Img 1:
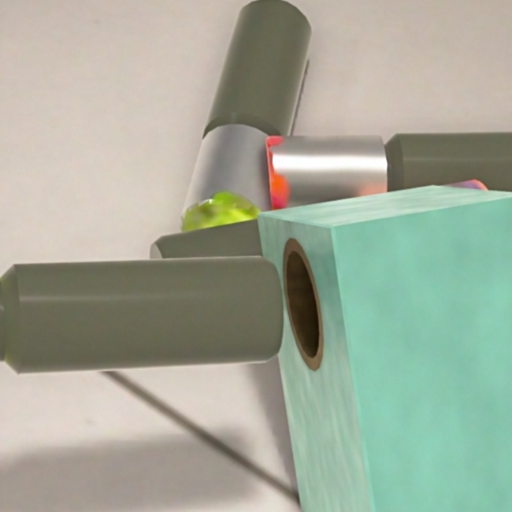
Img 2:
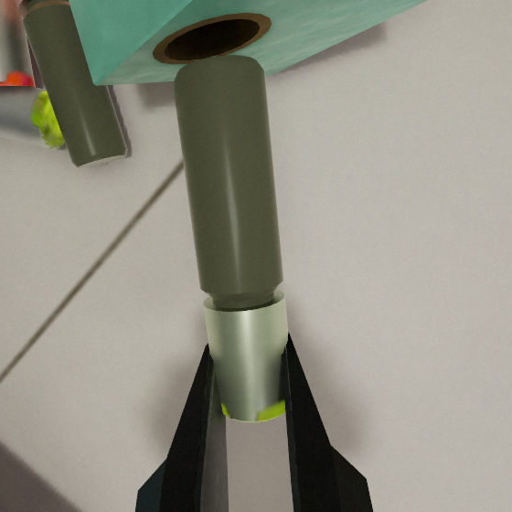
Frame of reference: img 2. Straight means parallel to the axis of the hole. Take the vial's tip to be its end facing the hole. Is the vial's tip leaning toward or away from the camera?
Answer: It's leaning away from the camera.
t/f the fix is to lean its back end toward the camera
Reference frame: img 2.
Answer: false
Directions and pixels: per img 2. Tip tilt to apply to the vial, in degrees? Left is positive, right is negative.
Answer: +6°
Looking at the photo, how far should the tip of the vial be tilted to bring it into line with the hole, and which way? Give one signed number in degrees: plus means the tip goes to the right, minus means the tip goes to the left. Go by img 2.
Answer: -6°
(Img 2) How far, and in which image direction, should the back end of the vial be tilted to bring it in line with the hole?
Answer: 6° to the right
